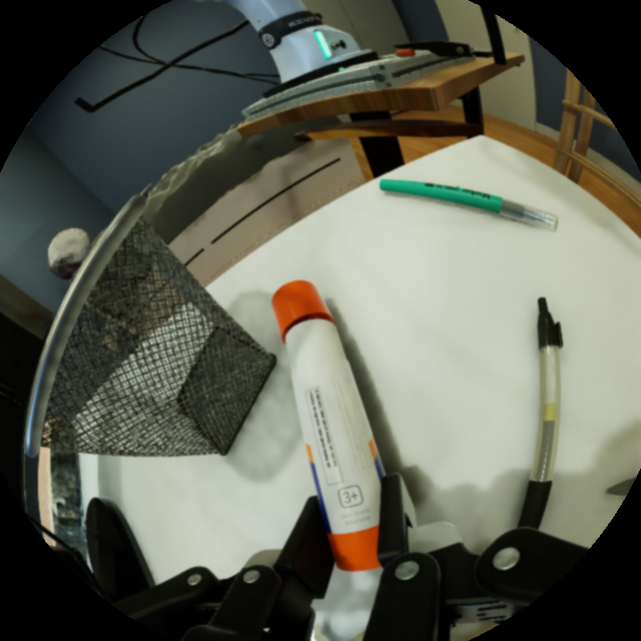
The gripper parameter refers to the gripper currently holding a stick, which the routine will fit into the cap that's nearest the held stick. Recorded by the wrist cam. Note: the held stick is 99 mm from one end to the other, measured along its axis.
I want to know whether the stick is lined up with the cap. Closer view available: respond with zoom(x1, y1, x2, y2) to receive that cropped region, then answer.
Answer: zoom(190, 250, 470, 530)
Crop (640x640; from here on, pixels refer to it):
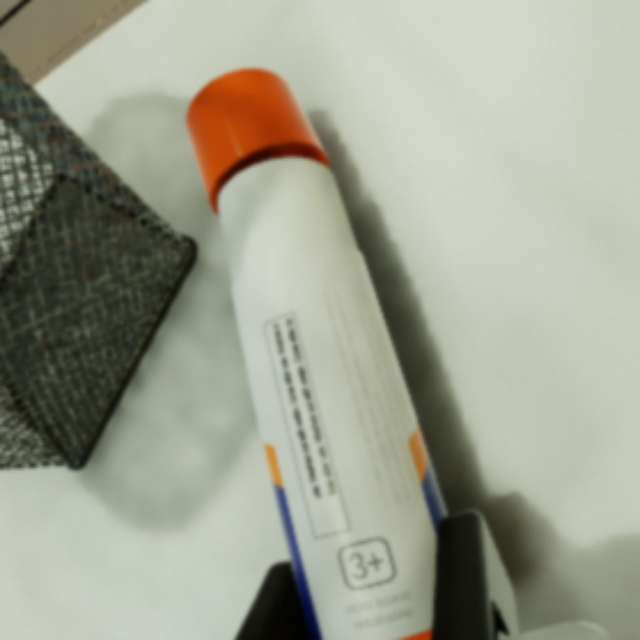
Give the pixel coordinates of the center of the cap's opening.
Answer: (271, 186)
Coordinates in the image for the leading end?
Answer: (277, 196)
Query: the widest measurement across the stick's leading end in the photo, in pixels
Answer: 120
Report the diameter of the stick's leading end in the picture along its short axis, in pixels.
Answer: 68
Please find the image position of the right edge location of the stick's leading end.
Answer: (334, 178)
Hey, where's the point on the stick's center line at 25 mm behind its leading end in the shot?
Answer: (305, 304)
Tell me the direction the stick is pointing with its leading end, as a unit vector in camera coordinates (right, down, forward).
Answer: [-0.23, -0.76, 0.61]
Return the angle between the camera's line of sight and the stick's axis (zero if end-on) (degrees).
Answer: 56
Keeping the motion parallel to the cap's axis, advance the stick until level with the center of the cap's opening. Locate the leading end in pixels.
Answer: (269, 179)
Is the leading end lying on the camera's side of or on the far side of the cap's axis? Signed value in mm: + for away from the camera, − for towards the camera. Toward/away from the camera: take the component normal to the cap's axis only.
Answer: -2.8
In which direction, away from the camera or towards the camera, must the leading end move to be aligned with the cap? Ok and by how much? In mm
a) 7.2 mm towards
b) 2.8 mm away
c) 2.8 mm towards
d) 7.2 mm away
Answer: b
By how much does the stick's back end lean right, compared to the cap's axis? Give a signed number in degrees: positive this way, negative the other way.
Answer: -7
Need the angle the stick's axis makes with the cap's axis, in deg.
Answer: 7
